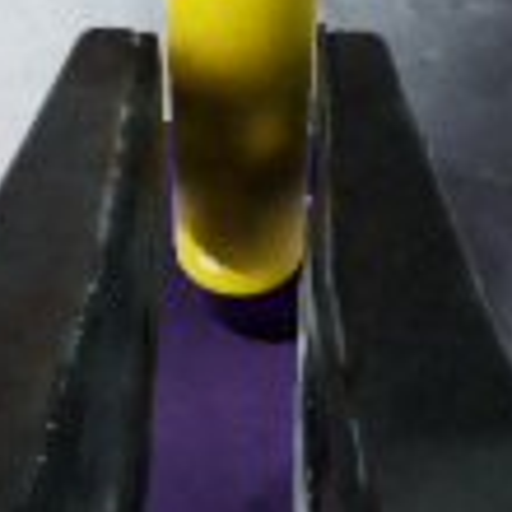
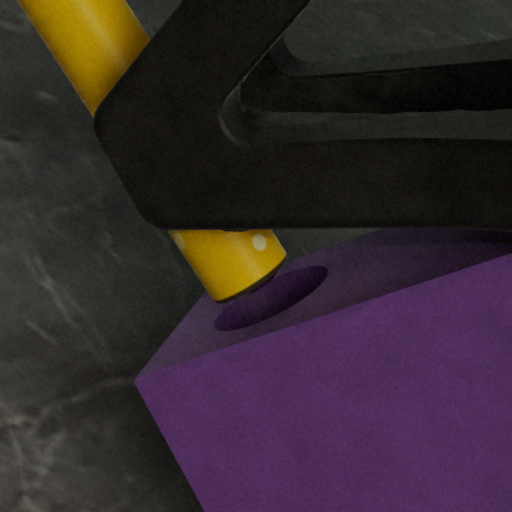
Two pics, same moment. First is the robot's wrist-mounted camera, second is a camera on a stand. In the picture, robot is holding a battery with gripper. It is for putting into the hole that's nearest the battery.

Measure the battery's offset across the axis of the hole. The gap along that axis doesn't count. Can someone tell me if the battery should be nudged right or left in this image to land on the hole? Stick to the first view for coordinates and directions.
It should be nudged right.
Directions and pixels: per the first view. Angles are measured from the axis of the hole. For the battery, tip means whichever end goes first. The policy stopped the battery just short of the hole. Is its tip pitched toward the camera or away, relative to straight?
Its tip is pitched toward the camera.
